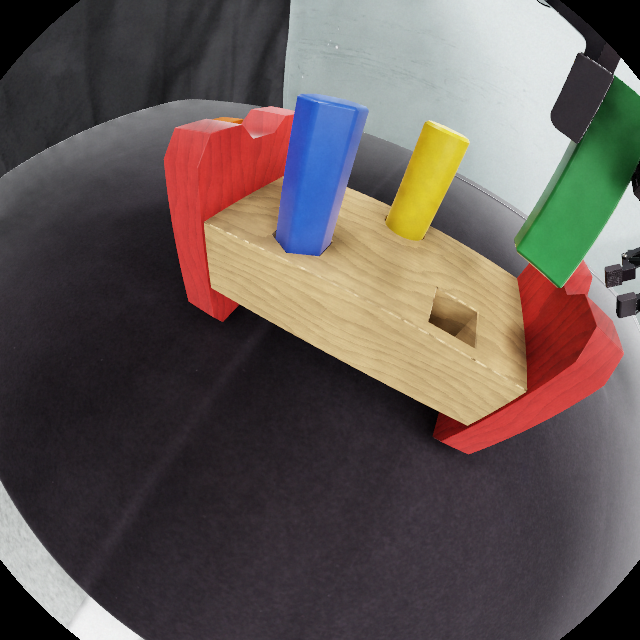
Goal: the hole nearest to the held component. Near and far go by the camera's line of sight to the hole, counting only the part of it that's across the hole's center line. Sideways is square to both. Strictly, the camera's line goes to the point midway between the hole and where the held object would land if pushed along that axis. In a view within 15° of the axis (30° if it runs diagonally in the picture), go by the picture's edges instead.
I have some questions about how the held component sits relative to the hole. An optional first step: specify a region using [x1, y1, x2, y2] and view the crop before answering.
[360, 130, 640, 410]
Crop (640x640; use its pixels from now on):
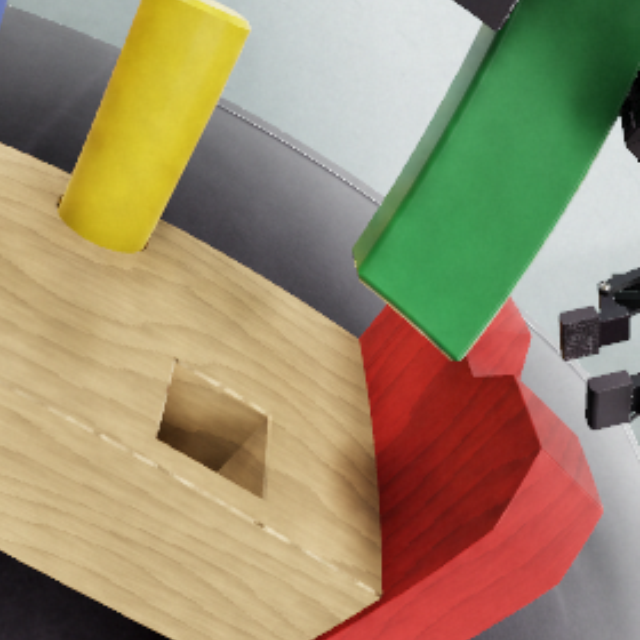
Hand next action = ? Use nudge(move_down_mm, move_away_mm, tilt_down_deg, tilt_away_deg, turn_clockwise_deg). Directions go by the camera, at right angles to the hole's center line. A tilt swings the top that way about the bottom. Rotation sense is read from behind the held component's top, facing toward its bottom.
nudge(-7.4, -7.3, 2, -11, -13)
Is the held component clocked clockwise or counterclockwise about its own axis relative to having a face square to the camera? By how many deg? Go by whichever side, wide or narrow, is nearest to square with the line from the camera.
Counterclockwise, 13 degrees
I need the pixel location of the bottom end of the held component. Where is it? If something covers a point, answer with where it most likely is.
[400, 305]
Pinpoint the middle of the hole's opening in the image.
[219, 425]
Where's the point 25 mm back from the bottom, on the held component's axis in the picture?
[515, 125]
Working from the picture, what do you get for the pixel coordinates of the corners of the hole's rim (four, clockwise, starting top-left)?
[176, 359], [270, 415], [264, 498], [157, 437]
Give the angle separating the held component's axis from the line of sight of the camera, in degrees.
84 degrees
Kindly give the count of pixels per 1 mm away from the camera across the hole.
4.6
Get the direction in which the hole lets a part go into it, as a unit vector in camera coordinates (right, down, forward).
[-0.19, 0.60, 0.78]
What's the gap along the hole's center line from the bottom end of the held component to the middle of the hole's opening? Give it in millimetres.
25 mm
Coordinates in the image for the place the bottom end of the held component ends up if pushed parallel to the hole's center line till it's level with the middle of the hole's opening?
[280, 442]
